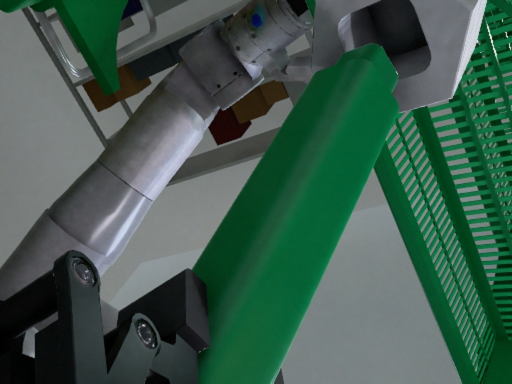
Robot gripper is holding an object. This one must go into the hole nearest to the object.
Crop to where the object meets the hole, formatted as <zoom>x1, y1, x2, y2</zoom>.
<zoom>200, 0, 490, 290</zoom>
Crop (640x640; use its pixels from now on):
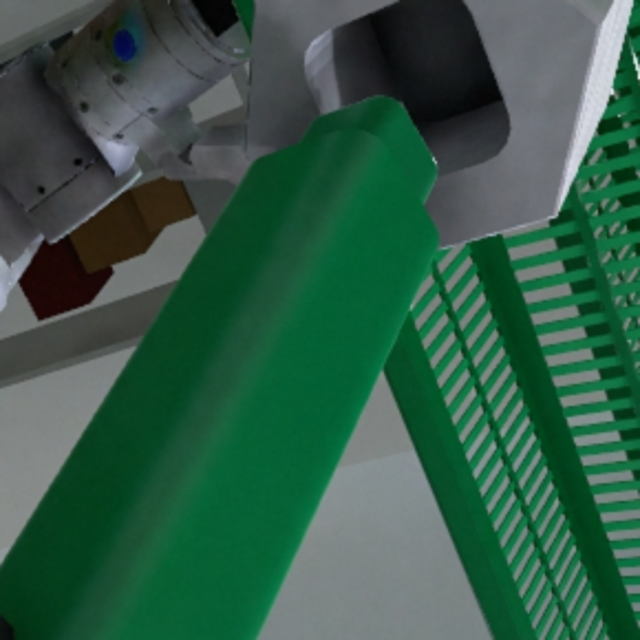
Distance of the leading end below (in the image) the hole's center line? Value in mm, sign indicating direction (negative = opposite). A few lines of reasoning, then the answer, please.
Leading end at (373, 148), hole at (404, 97)
Gap along the axis ≈ 6.7 mm
Pushed straight in, it lands at (386, 132)
Its miss has a component of 37.7 px toward the bottom of the picture
Scale that way ≈ 6.56 px/mm
Offset = 37.7 / 6.56 = 5.7 mm
So: 5.7
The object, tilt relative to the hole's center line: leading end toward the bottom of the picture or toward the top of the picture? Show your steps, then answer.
Leading end at (373, 148)
50 mm back along its center line: (241, 392)
If it were straight, that would be at (247, 303)
The difference has a component of 98.5 px toward the bottom of the picture
At about 7.11 px/mm, that's 98.5 / 7.11 = 13.9 mm
Its tail end leans asin(13.9 / 50) = 16° that way, so its leading end points toward the top of the picture
So: Up
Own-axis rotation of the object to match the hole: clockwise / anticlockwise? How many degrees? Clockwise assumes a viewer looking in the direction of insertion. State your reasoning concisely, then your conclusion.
Across its leading end, its midline runs from (346, 103) to (400, 191)
Matched to the hole, that would run from (348, 103) to (398, 191)
So it's rolled about 2° anticlockwise
So: 2° clockwise
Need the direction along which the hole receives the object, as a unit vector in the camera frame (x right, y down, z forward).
[0.44, -0.53, 0.73]
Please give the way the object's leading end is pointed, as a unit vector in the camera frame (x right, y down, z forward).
[0.44, -0.73, 0.53]
